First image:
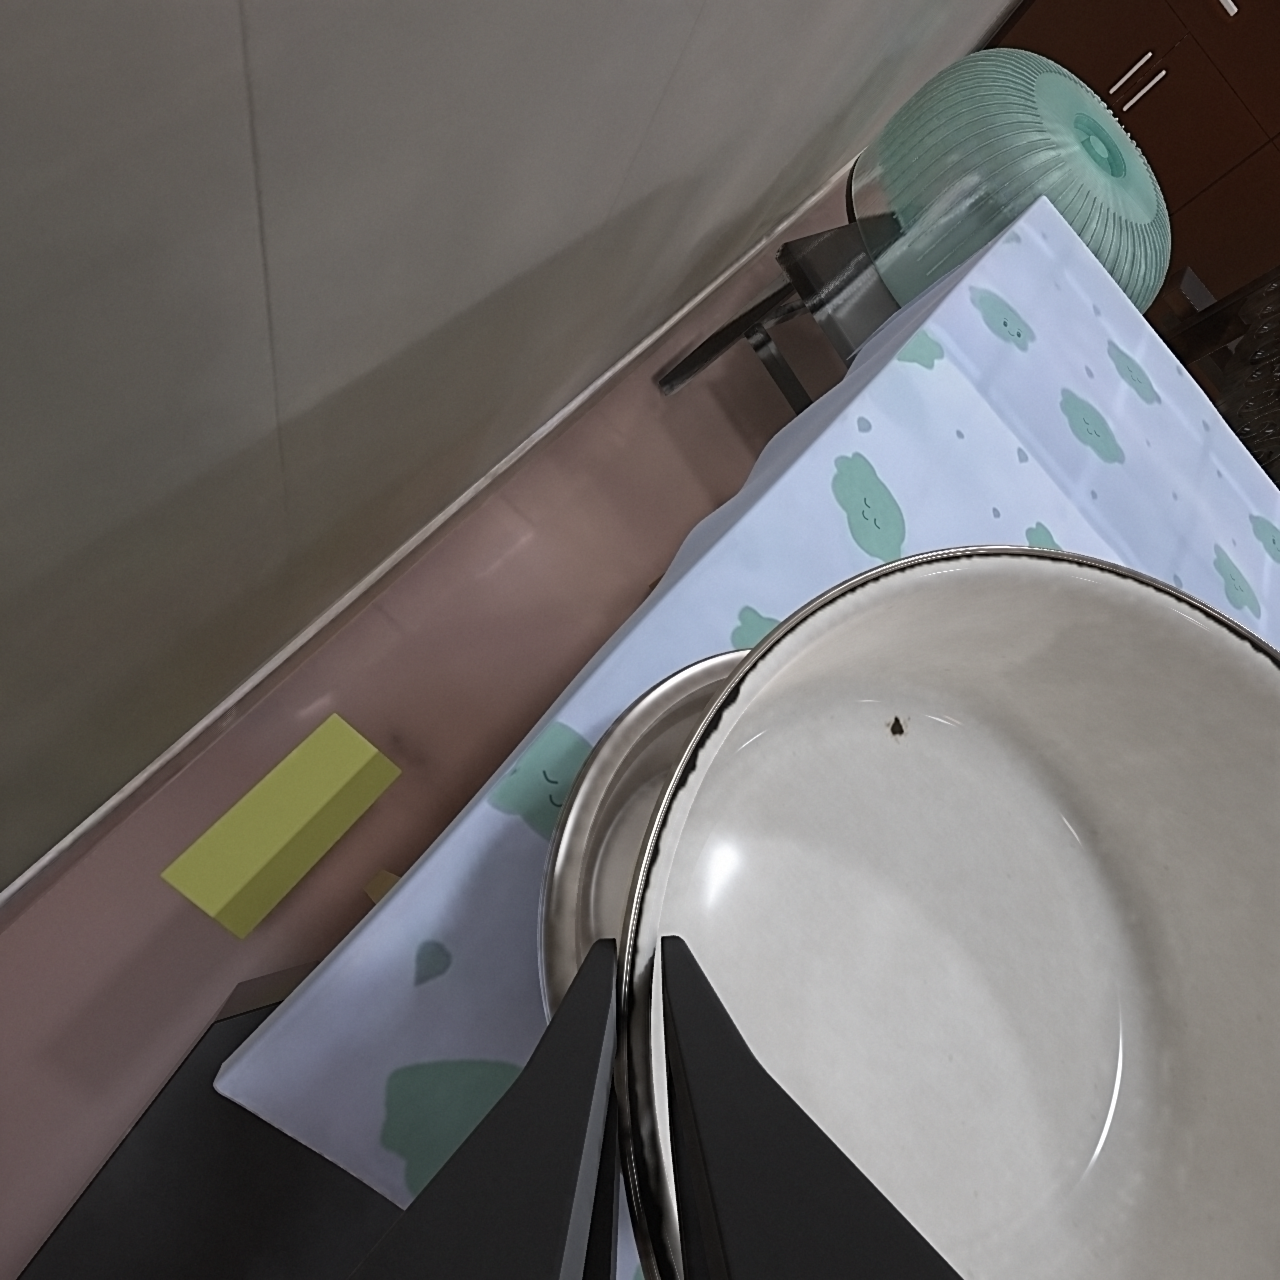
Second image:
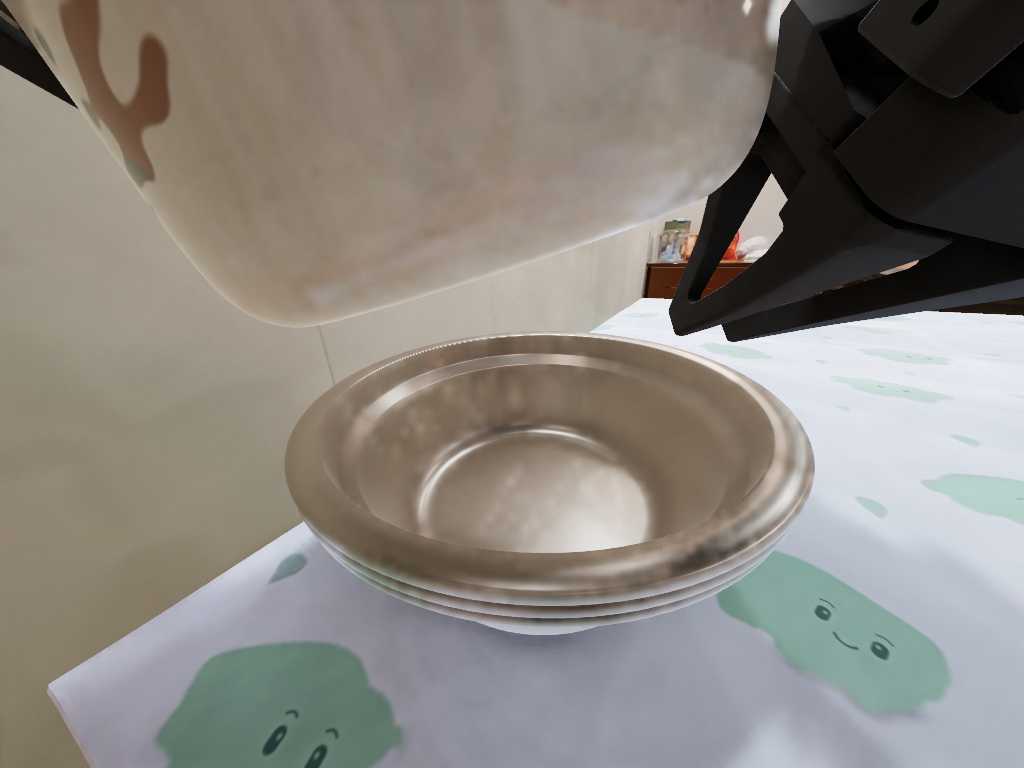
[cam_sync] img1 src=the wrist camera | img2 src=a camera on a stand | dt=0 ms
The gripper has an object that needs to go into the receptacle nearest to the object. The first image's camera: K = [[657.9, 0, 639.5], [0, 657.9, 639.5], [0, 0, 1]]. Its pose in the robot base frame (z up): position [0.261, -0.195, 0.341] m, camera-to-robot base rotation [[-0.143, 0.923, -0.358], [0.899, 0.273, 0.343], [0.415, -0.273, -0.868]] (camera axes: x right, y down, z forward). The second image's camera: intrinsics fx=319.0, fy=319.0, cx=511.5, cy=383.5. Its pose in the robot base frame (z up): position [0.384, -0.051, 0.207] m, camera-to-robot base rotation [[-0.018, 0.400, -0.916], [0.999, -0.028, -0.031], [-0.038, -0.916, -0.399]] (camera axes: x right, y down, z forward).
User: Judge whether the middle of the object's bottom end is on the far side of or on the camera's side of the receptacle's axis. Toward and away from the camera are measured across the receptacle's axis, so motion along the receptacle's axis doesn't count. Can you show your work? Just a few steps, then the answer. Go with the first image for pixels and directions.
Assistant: The first image: leading end at [893, 961], receptacle at [811, 911]
The second image: leading end at [494, 263], receptacle at [532, 382]
Let g be the gap along the axis, d the offset away from the first image's camera, and s the offset downward in the first image
s ≈ 9.3 mm
In the first image it looks 20.4 mm out along the axis: 0.62 g + 0.78 d - 0.02 s = 20.4
In the second image it looks 41.1 mm out along the axis: 0.92 g + 0.01 d - 0.4 s = 41.1
Solving: g = 48.9 mm, d = -12.4 mm
Final answer: camera's side
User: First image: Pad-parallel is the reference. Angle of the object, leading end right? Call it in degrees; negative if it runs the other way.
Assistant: -10
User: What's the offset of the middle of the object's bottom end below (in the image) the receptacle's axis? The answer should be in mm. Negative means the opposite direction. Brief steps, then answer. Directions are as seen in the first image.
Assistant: Leading end at [893, 961], receptacle at [811, 911]
Gap along the axis ≈ 48.9 mm
Pushed straight in, it lands at [777, 937]
Its miss has a component of 31.1 px down in the image
Scale that way ≈ 3.34 px/mm
Offset = 31.1 / 3.34 = 9.3 mm
Final answer: +9.3
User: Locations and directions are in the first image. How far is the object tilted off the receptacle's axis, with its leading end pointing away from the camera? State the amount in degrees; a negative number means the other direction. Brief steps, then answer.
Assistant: If it were straight, the object would be seen about 44° from end-on
It's seen about 30° from end-on
Its back end leans 44 - 30 = 14° towards the camera, so its leading end points away from the camera
Final answer: +14
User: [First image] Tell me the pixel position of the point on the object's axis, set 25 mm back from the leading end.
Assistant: [955, 975]
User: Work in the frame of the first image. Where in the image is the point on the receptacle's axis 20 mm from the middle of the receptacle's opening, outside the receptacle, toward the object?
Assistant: [853, 917]
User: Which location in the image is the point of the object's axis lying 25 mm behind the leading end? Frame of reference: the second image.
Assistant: [470, 182]
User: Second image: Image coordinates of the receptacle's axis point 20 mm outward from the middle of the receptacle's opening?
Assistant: [531, 337]
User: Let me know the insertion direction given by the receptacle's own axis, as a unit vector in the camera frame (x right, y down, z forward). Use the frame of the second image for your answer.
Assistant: [0.04, 0.92, 0.40]
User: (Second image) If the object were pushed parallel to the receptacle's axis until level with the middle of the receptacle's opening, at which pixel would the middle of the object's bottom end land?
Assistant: [502, 392]
